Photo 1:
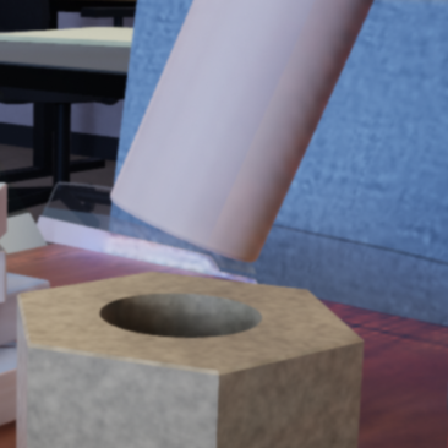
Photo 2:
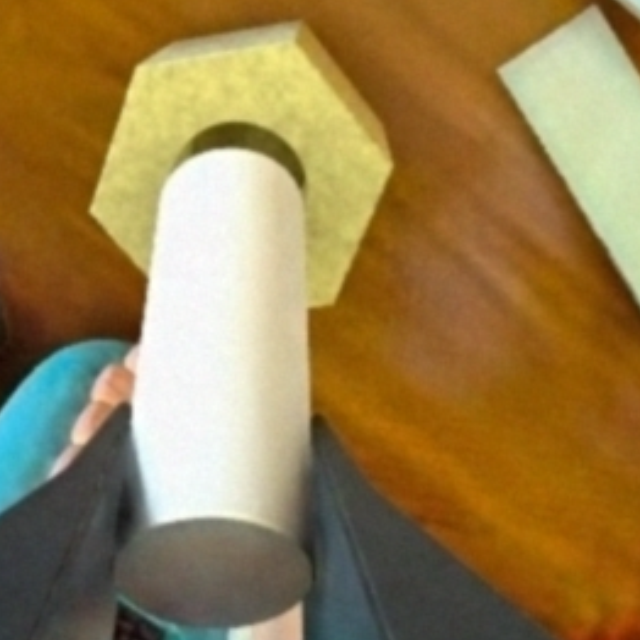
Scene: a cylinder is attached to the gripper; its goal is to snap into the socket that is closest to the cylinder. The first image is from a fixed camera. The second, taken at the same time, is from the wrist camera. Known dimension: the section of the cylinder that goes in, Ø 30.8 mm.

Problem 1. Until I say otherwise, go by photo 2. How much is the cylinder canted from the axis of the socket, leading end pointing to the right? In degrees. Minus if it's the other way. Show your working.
Leading end at (231, 207)
50 mm back along its center line: (227, 376)
If it were straight, that would be at (203, 281)
The difference has a component of 20.9 px to the right
At about 5.82 px/mm, that's 20.9 / 5.82 = 3.6 mm
Its back end leans asin(3.6 / 50) = 4° that way, so its leading end points to the left
=> -4
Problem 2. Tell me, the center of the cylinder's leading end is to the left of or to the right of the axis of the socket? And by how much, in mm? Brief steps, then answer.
Leading end at (231, 207), socket at (238, 190)
Gap along the axis ≈ 16.4 mm
Pushed straight in, it lands at (238, 189)
Its miss has a component of 0.2 px to the right
Scale that way ≈ 4.4 px/mm
Offset = 0.2 / 4.4 = 0.0 mm
=> 0.0 mm
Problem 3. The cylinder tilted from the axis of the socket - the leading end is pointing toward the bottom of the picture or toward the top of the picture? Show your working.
Leading end at (231, 207)
50 mm back along its center line: (227, 376)
If it were straight, that would be at (203, 281)
The difference has a component of 102.6 px toward the bottom of the picture
At about 5.46 px/mm, that's 102.6 / 5.46 = 18.8 mm
Its back end leans asin(18.8 / 50) = 22° that way, so its leading end points toward the top of the picture
=> up
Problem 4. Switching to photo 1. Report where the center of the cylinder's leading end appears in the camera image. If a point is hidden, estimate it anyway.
(181, 230)
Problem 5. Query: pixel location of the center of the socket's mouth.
(180, 314)
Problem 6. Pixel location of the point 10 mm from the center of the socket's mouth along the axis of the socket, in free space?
(182, 263)
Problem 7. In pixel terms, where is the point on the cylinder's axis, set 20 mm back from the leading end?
(225, 133)
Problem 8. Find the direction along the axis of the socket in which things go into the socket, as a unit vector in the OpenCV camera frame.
[-0.01, 0.98, 0.21]
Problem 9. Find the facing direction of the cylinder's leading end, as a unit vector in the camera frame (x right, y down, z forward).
[-0.39, 0.91, 0.14]
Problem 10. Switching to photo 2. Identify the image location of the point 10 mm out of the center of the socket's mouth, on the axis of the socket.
(234, 201)
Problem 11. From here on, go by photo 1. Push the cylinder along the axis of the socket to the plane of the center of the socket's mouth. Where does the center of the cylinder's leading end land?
(179, 314)
